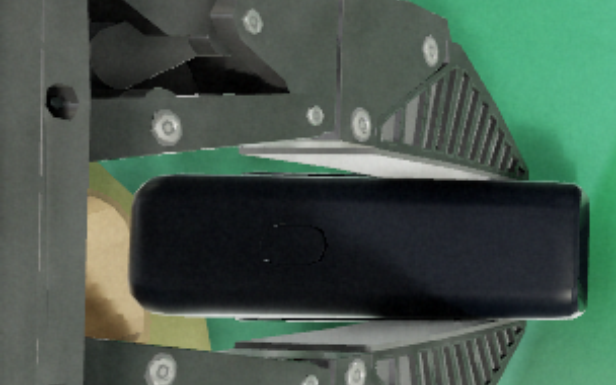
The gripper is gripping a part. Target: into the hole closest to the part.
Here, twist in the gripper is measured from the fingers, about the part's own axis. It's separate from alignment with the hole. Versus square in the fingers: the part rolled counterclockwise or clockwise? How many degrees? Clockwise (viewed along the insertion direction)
clockwise, 3 deg
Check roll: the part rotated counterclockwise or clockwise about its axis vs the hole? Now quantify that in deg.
counterclockwise, 9 deg
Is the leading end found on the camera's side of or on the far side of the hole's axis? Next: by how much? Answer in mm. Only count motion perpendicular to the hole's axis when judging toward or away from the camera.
far side, 10 mm
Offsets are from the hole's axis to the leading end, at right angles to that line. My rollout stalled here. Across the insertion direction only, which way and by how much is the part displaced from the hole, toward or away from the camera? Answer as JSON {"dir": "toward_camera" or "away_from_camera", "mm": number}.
{"dir": "away_from_camera", "mm": 10}
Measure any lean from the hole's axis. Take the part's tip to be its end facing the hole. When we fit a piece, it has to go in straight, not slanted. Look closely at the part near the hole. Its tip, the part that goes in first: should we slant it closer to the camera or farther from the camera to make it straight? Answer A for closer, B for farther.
A
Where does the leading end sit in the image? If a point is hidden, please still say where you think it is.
[168, 245]
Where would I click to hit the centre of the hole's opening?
[75, 263]
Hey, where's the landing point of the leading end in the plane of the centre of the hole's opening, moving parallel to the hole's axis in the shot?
[108, 263]
